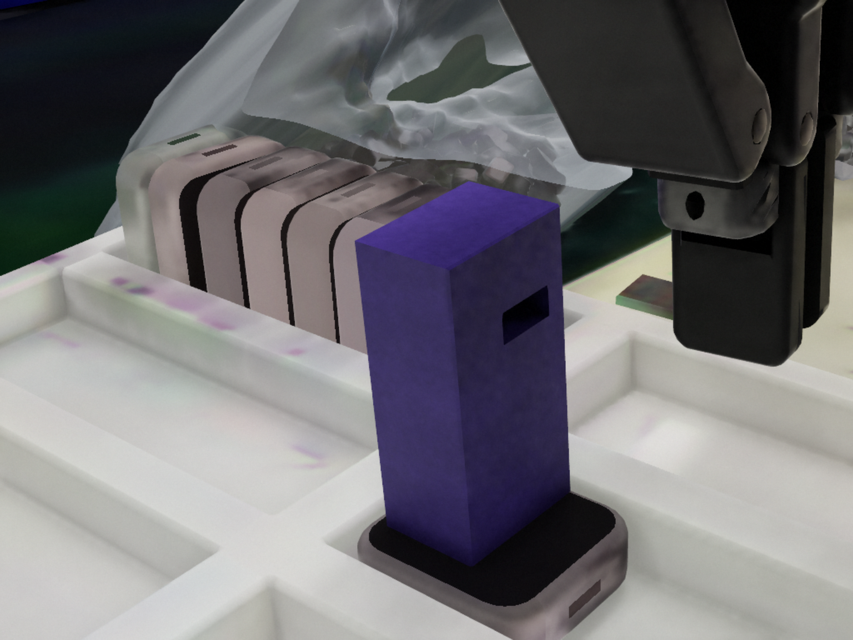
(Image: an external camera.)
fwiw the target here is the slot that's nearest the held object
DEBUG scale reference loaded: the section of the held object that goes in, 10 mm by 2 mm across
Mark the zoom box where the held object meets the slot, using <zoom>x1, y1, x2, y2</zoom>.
<zoom>440, 100, 720, 380</zoom>
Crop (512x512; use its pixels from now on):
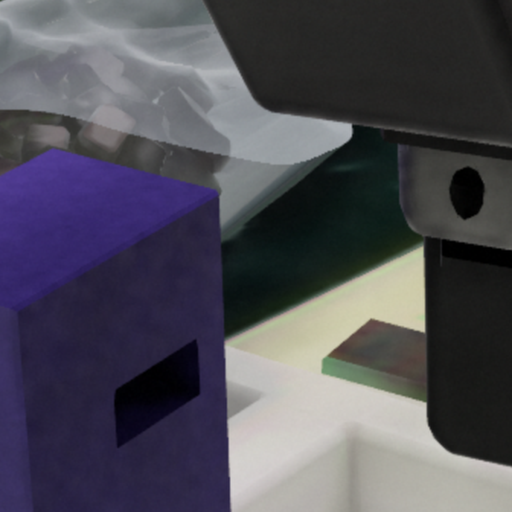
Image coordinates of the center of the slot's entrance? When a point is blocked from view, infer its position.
(157, 392)
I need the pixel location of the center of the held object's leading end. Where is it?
(345, 344)
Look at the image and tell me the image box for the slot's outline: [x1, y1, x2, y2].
[113, 337, 200, 448]
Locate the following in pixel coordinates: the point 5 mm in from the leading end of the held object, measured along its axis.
(388, 356)
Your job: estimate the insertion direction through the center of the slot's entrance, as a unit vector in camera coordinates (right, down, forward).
[-0.75, -0.26, 0.61]
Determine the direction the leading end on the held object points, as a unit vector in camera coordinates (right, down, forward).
[-0.81, -0.25, 0.54]
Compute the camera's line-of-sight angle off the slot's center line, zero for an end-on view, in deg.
56°
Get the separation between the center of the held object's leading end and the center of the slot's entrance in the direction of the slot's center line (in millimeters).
23.9 mm
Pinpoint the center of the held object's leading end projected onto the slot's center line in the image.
(337, 450)
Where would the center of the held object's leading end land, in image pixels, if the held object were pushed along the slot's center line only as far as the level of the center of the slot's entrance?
(162, 291)
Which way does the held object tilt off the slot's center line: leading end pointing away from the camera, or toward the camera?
Toward
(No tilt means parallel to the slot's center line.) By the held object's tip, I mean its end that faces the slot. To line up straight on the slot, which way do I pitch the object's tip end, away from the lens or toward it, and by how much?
Away from the lens, 5°
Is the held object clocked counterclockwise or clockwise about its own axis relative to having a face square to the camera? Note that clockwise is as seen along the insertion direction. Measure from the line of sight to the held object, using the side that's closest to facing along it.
Counterclockwise
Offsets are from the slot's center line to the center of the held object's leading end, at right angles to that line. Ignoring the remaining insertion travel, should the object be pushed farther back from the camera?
Yes.
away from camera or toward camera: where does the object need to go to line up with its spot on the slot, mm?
away from camera, 4.9 mm
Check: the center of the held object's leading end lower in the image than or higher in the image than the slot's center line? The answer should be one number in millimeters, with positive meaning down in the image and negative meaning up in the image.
-10.7
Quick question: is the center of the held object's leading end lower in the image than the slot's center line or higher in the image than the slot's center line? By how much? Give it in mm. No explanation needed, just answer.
Higher, 10.7 mm
